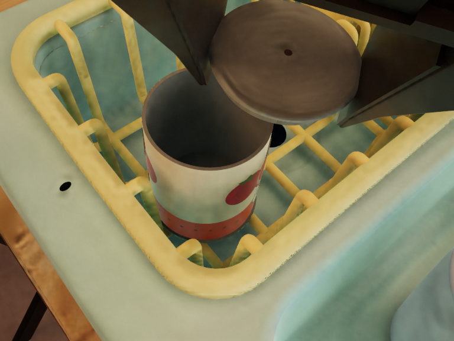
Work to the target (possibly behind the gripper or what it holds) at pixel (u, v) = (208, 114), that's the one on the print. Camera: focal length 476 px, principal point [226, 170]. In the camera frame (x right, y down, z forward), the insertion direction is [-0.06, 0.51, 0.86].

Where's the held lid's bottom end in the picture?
[282, 70]
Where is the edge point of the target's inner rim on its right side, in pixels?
[270, 123]
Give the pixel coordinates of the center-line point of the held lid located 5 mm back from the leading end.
[285, 58]
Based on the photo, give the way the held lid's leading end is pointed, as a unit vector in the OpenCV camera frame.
[-0.12, 0.48, 0.87]
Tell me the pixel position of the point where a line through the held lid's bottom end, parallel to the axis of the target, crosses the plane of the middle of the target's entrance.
[272, 109]
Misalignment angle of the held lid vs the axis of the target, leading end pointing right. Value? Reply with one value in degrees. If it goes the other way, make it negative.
-4
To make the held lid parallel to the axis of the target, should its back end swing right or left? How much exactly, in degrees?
left, 4 deg
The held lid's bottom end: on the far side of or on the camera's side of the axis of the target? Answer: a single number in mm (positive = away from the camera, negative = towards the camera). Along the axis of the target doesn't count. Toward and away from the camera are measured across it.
6
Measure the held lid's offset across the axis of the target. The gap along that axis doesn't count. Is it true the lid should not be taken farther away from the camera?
Yes
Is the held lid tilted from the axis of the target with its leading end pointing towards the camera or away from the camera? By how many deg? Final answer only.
away, 1 deg
